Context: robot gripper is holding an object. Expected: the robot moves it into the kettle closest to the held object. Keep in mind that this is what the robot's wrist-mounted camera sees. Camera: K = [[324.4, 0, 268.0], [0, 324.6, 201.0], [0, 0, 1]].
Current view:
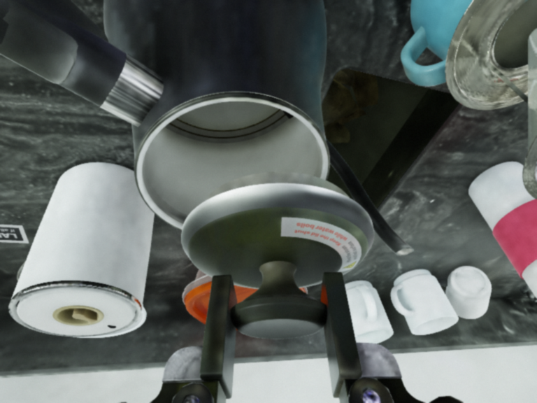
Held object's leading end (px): (276,220)
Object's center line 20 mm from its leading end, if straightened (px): (284,257)
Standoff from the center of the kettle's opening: 8.0 mm
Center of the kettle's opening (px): (236,182)
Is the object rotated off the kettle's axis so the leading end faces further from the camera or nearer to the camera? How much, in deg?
7° nearer
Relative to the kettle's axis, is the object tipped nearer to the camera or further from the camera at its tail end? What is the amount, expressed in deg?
7° further
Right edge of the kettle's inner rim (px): (324,167)
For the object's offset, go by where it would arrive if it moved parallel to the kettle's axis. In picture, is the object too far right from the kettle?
Yes
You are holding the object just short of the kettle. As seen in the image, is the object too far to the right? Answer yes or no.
Yes
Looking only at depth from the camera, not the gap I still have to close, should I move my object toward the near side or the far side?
Toward the near side.
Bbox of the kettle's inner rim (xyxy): [141, 102, 323, 235]
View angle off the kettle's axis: 44°
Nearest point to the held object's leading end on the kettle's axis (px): (238,195)
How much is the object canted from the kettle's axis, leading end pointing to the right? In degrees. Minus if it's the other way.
8
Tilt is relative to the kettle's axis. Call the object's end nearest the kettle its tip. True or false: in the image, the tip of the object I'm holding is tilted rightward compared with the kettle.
True
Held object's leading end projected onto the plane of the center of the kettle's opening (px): (273,207)
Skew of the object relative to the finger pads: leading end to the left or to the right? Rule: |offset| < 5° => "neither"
neither
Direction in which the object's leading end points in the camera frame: [-0.01, -0.82, 0.57]
